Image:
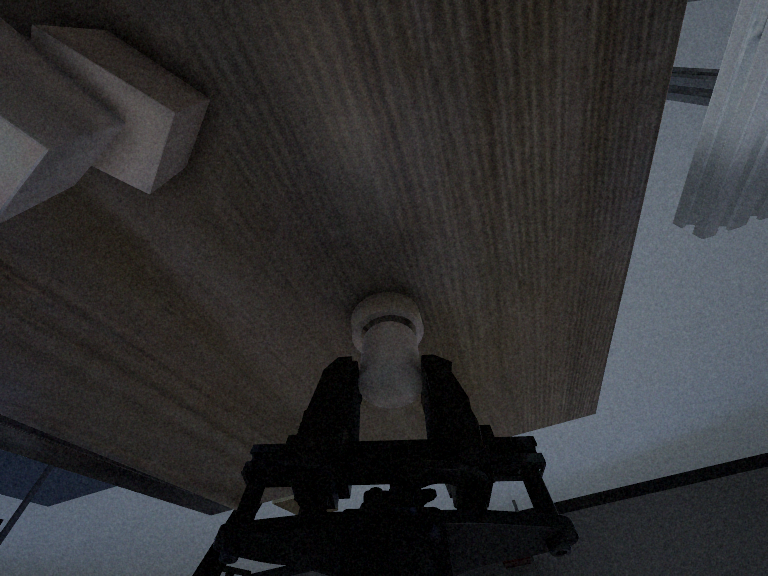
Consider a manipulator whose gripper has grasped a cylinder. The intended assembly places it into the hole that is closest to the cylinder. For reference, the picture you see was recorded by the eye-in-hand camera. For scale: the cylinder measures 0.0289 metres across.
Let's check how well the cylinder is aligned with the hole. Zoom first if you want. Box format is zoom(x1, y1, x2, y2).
zoom(310, 270, 460, 420)
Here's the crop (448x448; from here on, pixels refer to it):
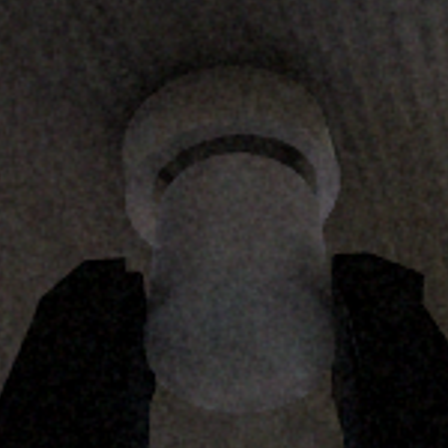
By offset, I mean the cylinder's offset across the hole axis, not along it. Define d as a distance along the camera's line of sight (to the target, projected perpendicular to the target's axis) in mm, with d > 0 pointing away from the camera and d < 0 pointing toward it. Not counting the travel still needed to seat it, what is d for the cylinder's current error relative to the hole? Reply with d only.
-4.6
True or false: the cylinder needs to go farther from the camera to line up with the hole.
True
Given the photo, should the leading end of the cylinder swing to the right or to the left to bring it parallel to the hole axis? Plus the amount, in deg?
5° left
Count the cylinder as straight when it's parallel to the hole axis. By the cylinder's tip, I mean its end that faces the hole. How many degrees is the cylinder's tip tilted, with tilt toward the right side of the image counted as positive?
5°
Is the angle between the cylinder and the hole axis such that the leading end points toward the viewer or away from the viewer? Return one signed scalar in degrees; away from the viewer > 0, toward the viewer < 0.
13
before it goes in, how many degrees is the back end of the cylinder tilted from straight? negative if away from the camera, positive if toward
+13°
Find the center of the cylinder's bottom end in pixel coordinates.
[238, 220]
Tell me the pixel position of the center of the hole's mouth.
[234, 197]
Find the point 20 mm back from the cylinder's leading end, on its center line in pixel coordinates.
[239, 299]
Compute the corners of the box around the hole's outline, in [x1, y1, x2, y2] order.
[150, 136, 317, 252]
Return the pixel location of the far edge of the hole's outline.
[243, 251]
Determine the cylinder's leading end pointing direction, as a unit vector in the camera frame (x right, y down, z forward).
[0.01, -0.45, 0.89]
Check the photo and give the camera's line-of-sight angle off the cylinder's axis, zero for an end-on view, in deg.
37
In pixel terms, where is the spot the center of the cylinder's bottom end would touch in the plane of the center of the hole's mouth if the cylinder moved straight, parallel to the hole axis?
[231, 181]
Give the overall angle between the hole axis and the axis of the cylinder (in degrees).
14
